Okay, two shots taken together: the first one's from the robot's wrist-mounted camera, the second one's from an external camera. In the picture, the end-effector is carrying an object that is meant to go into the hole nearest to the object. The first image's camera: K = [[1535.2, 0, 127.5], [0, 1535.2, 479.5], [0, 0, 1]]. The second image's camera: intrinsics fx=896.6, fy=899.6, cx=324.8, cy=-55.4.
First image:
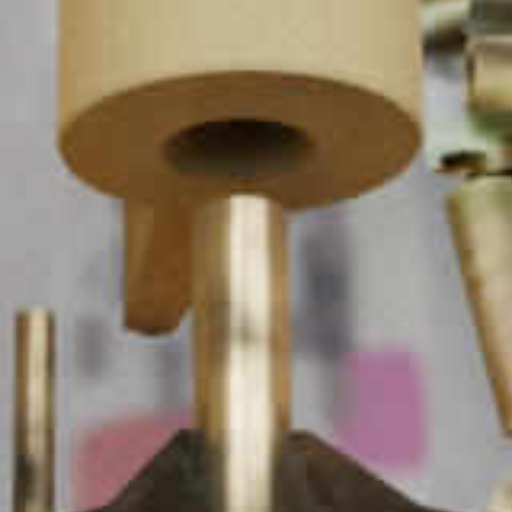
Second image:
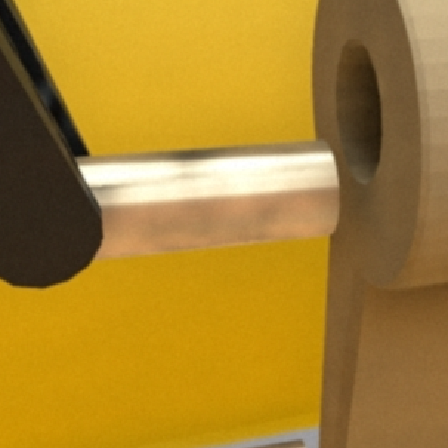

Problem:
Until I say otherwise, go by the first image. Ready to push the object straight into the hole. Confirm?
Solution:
Not yet. Shift the object 7.0 mm nearer to the camera. Then guide it straight in.
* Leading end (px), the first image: [239, 214]
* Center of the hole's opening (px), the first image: [238, 151]
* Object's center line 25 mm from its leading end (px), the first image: [244, 491]
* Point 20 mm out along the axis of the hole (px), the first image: [240, 381]
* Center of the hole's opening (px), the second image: [357, 110]
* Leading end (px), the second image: [325, 187]
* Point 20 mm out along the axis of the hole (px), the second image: [132, 127]
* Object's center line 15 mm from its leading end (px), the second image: [158, 201]
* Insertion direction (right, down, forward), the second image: [0.96, -0.02, 0.29]
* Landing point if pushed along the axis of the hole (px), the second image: [355, 183]
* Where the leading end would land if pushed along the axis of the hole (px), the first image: [239, 183]
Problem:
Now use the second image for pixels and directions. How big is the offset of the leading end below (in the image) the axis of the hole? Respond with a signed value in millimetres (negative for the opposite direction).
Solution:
6.5
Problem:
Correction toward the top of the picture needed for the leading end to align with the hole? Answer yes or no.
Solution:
Yes
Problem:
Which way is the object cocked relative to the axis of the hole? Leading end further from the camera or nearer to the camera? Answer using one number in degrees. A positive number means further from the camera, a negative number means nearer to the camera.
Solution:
1
